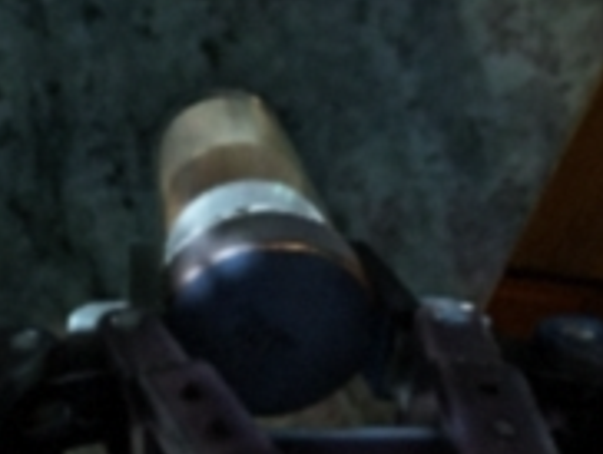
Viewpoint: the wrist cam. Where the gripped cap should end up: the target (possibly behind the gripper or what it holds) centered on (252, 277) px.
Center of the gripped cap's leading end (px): (256, 299)
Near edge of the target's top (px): (232, 205)
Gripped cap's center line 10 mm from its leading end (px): (264, 325)
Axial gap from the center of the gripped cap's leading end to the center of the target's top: 12.3 mm
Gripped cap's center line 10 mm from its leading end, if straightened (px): (263, 326)
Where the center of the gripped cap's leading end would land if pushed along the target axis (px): (248, 270)
